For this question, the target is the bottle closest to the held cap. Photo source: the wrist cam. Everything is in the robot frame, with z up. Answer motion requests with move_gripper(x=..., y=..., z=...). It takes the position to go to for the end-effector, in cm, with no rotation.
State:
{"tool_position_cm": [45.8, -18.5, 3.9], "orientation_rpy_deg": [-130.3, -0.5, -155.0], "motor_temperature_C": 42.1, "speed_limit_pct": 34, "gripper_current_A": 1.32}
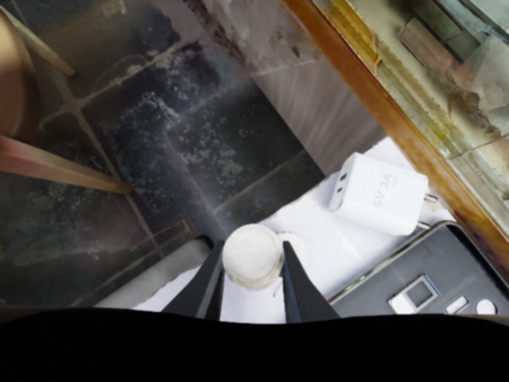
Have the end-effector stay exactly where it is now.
move_gripper(x=45.8, y=-18.5, z=3.9)
